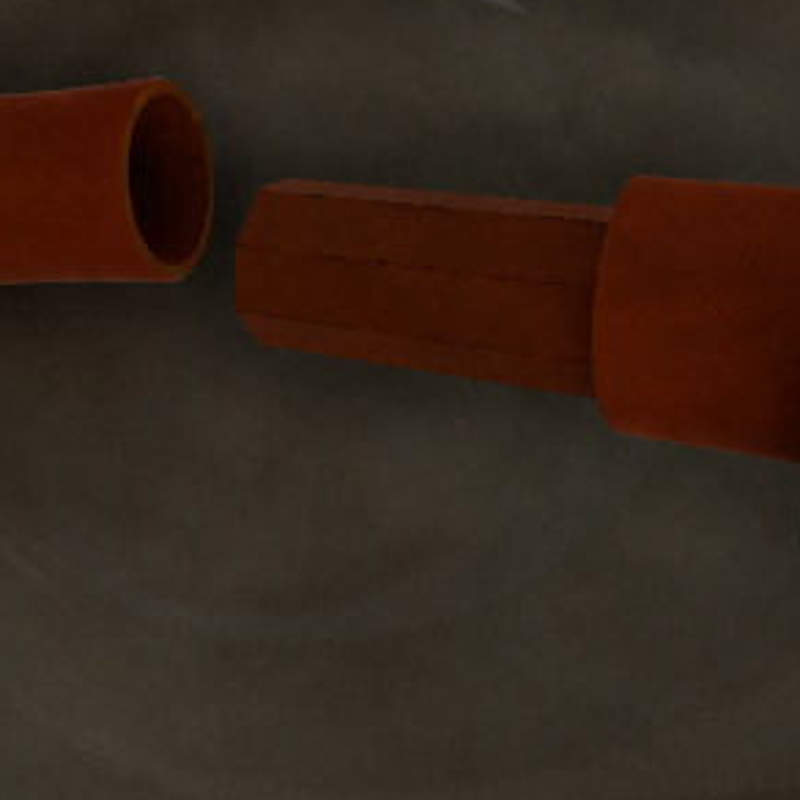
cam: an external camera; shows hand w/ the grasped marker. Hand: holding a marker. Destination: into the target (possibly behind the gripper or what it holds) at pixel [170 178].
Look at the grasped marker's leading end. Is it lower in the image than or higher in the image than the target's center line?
lower
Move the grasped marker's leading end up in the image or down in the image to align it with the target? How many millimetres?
7.1 mm up
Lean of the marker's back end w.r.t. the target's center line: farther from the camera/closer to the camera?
closer
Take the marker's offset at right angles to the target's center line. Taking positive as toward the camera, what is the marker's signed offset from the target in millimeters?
+3.4 mm
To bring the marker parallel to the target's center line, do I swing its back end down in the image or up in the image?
up
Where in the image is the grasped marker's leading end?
x=273, y=260
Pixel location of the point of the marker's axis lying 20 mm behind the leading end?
x=527, y=292
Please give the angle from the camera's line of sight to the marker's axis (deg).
64
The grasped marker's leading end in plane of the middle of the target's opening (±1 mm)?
no
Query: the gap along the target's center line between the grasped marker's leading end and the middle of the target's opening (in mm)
10.5
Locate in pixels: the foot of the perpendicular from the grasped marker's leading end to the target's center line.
x=285, y=172
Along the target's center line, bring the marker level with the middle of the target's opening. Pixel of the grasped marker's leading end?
x=155, y=263
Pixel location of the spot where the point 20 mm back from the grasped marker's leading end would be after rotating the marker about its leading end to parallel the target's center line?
x=532, y=254
